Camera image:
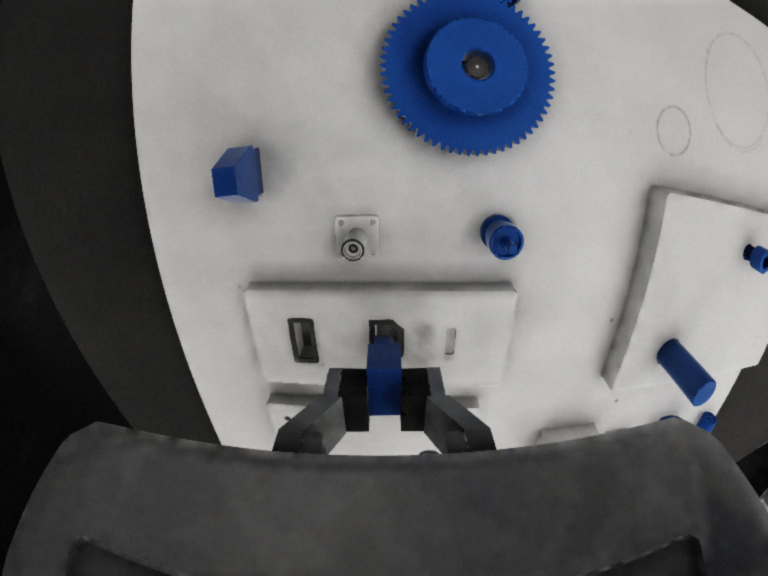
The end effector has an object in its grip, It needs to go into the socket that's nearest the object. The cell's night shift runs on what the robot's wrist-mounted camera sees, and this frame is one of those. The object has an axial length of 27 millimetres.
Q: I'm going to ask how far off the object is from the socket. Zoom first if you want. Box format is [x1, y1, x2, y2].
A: [330, 300, 440, 410]
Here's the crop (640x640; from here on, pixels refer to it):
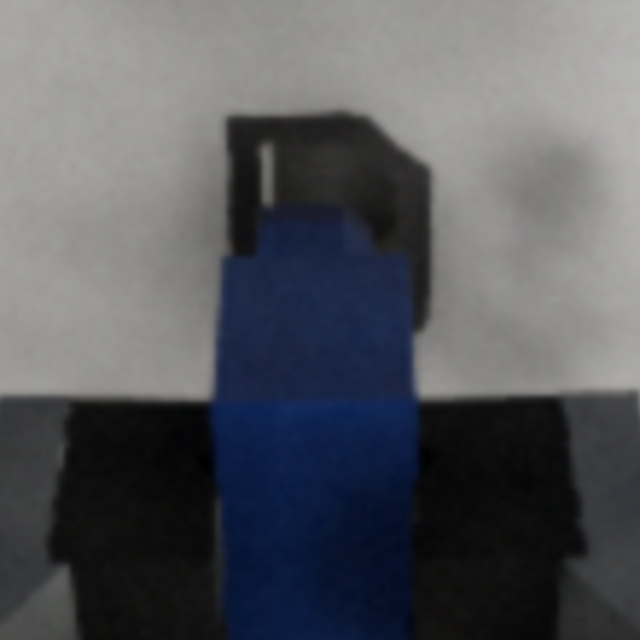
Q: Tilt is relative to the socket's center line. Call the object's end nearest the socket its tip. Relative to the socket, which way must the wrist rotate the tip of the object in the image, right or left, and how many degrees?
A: Right, 2 degrees
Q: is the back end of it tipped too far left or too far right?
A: right
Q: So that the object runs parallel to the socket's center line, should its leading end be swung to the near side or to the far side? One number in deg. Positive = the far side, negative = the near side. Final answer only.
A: -4
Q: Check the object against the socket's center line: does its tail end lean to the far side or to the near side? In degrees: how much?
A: Near side, 4°
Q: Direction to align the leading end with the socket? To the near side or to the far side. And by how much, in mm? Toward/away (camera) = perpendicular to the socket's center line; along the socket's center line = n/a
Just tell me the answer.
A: Near side, 0.2 mm
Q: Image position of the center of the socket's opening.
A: [329, 249]
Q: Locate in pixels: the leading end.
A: [318, 307]
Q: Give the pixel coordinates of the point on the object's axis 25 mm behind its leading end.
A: [318, 523]
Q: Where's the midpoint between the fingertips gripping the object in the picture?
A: [318, 462]
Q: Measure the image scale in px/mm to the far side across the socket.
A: 11.1
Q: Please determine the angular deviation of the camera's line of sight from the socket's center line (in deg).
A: 34°
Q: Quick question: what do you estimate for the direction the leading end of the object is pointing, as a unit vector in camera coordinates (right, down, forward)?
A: [0.00, -0.37, 0.93]
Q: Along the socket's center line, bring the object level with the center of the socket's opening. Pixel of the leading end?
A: [322, 251]
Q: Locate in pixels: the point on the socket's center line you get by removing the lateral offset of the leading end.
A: [325, 306]
